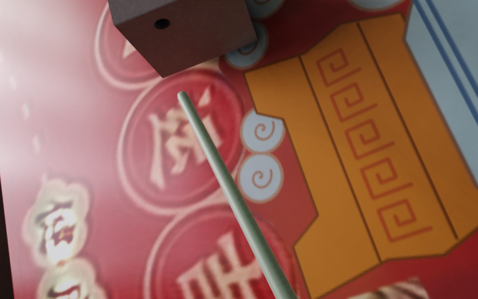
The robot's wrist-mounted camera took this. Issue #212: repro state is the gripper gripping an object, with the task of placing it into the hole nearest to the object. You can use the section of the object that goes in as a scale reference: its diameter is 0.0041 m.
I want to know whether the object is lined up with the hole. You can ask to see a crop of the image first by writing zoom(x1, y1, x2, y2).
zoom(80, 0, 270, 190)
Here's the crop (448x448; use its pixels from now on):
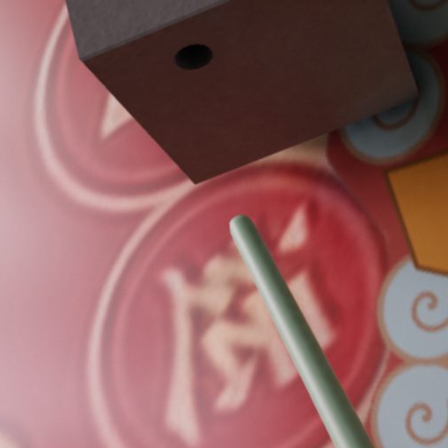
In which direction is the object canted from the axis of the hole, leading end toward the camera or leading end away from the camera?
away
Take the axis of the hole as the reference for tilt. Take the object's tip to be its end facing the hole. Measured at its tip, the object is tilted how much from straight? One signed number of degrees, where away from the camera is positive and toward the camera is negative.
+16°
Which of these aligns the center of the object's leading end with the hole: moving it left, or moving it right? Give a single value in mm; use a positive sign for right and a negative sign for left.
0.2
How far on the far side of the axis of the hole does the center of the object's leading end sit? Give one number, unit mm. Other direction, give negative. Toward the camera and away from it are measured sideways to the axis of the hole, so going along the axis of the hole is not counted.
-3.5
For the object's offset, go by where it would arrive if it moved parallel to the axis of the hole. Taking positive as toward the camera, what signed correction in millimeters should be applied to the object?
-3.5 mm
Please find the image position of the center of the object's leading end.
[238, 220]
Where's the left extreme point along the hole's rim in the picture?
[174, 61]
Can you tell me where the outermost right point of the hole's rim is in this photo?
[212, 52]
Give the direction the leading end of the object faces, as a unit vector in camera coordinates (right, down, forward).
[-0.42, -0.73, 0.54]
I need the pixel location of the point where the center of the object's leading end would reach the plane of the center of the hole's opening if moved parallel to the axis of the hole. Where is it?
[188, 44]
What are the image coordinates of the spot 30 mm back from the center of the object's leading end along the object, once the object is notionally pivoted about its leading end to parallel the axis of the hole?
[287, 398]
